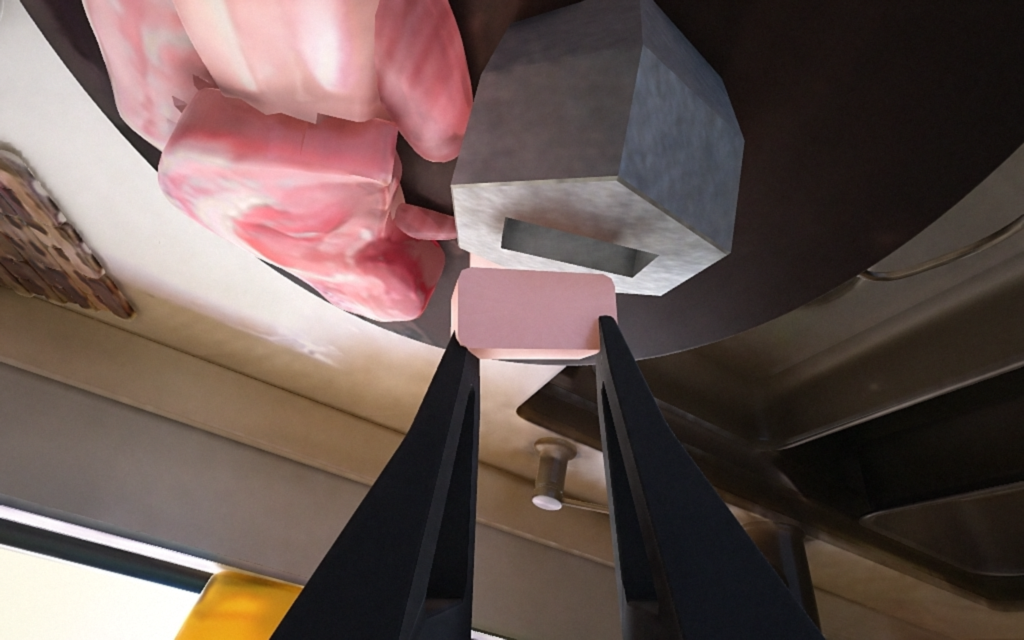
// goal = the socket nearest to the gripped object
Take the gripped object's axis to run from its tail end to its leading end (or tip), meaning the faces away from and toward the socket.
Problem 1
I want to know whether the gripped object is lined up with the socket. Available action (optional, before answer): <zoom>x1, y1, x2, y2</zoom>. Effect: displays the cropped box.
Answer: <zoom>310, 10, 740, 440</zoom>
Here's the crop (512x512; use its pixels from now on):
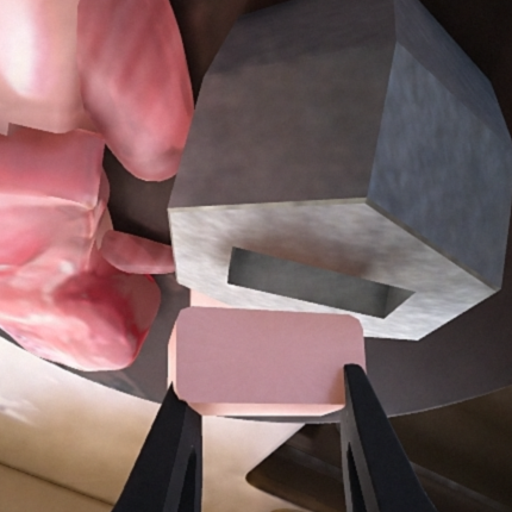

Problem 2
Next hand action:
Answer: Tilt the gripped object's tail end 14° left, pivoting on its leading end. Twist it 8° counterclockwise, as seen from its tail end. Shift the gripped object 10.0 mm right and 2.3 mm to the far side. Then guide it straight in.

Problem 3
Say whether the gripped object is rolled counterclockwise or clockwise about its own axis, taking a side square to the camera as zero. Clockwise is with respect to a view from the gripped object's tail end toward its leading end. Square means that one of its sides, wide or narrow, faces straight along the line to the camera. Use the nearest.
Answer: Clockwise

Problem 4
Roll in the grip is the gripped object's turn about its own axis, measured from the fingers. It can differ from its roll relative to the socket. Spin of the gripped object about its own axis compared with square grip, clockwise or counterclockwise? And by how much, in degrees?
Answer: Clockwise, 17°
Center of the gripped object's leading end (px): (260, 324)
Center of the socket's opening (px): (314, 286)
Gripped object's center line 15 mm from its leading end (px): (262, 391)
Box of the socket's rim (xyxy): [226, 246, 417, 320]
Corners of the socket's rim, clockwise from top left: (231, 246), (417, 290), (382, 320), (226, 283)
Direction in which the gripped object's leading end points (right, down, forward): [-0.02, -0.98, 0.20]
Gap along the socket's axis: 12.1 mm
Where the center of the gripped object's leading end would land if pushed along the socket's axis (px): (271, 274)
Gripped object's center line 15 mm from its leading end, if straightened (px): (245, 390)
